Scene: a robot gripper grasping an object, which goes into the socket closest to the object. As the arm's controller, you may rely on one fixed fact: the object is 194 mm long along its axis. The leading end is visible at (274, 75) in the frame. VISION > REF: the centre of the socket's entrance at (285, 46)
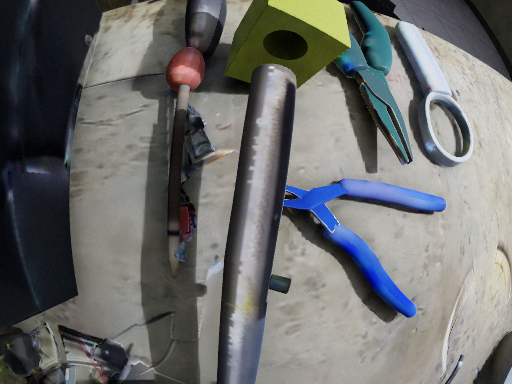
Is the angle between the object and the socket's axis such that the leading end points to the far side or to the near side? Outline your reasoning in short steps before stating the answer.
If it were straight, the object would be seen about 52° from end-on
It's seen about 57° from end-on
Its tail end leans 57 - 52 = 5° to the far side, so its leading end points to the near side
So: Near side

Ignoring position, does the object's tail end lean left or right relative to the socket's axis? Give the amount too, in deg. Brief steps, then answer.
Leading end at (274, 75)
50 mm back along its center line: (259, 198)
If it were straight, that would be at (261, 197)
The difference has a component of 2.0 px left
At about 2.89 px/mm, that's 2.0 / 2.89 = 0.7 mm
Its tail end leans asin(0.7 / 50) = 1° that way, so its leading end points right
So: 1° left

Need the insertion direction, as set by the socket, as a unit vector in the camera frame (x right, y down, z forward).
[0.11, -0.98, 0.15]

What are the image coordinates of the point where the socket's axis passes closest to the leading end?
(283, 77)

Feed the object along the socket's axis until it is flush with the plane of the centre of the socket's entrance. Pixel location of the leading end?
(277, 44)

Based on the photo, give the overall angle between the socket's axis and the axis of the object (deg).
5
